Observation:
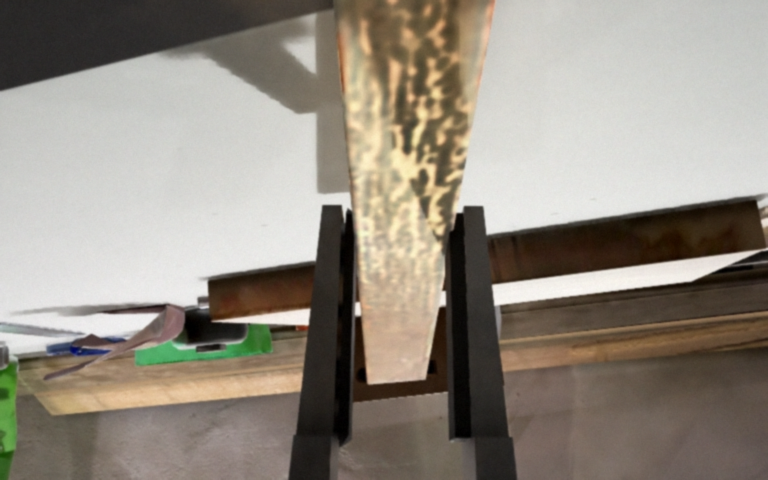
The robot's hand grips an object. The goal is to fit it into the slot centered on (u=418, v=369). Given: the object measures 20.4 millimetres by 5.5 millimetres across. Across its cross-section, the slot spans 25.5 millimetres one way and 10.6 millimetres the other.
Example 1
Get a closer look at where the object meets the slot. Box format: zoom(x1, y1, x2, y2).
zoom(260, 220, 520, 480)
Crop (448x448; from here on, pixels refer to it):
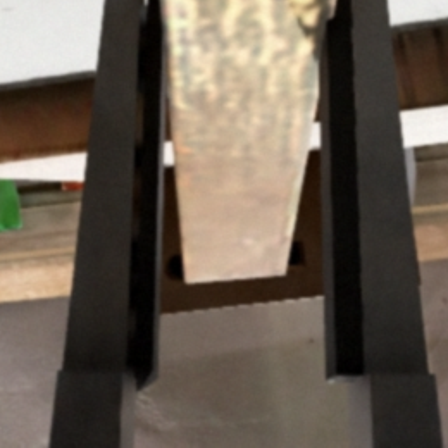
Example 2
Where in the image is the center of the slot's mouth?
[273, 257]
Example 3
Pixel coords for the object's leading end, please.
[234, 266]
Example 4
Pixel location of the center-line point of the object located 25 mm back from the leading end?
[236, 225]
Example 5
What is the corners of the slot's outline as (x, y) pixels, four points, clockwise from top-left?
[240, 247], [303, 240], [306, 267], [243, 274]
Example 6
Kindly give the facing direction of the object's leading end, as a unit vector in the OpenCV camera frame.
[0.00, 0.48, 0.88]
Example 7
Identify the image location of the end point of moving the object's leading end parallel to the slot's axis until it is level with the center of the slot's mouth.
[230, 247]
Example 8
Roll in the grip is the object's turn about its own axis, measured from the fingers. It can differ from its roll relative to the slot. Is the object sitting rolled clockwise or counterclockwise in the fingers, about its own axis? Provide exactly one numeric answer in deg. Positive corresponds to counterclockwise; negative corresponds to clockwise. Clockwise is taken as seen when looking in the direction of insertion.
5.6
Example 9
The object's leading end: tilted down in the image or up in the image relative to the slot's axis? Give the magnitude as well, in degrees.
18.9° down
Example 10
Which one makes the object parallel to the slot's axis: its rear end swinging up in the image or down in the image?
down
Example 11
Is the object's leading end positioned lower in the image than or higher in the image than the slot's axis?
higher
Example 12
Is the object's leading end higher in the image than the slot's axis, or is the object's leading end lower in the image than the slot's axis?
higher
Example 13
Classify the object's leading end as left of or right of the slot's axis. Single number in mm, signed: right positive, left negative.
-17.1
